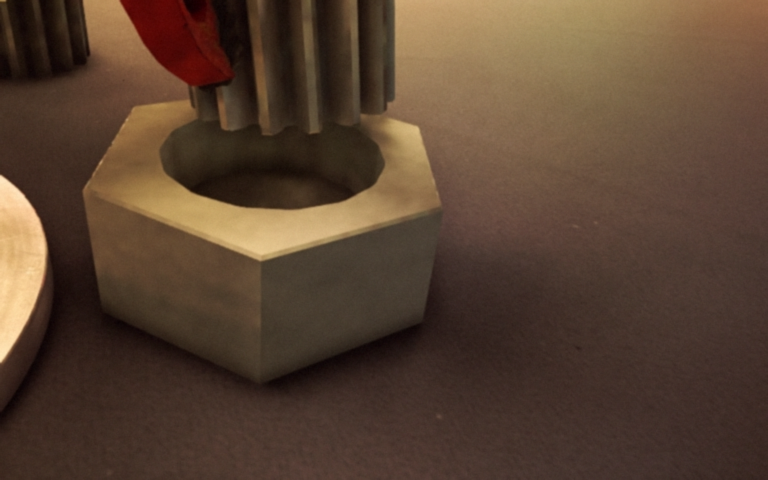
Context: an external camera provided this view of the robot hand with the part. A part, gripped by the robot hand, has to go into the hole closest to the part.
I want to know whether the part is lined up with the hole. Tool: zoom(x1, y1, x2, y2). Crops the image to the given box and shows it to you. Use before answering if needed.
zoom(90, 0, 560, 470)
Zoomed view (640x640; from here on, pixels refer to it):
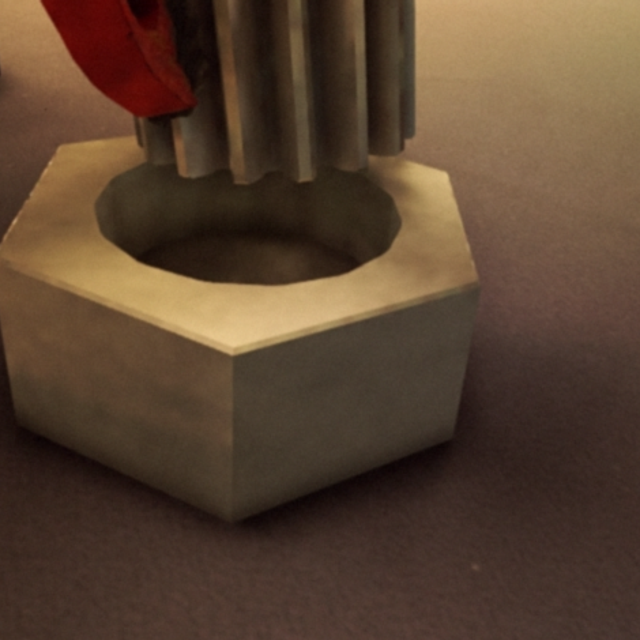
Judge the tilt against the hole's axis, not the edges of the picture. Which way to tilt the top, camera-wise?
Toward the camera.
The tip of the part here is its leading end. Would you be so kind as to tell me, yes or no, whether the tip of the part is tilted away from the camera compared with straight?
No
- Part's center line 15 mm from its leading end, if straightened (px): (282, 39)
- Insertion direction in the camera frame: [-0.11, 0.83, 0.55]
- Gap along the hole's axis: 5.2 mm
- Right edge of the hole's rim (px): (400, 214)
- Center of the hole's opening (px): (252, 207)
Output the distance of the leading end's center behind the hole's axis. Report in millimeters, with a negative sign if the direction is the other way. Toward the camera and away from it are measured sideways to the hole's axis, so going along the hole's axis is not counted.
14.6
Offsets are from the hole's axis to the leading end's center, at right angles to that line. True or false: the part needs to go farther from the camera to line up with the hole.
False
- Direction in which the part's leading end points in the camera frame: [0.01, 0.87, 0.50]
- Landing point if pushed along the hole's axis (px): (277, 167)
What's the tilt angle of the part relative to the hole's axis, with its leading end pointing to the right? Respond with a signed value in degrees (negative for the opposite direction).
6.4
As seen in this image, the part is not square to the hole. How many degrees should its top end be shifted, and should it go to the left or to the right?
6.4 degrees, to the right
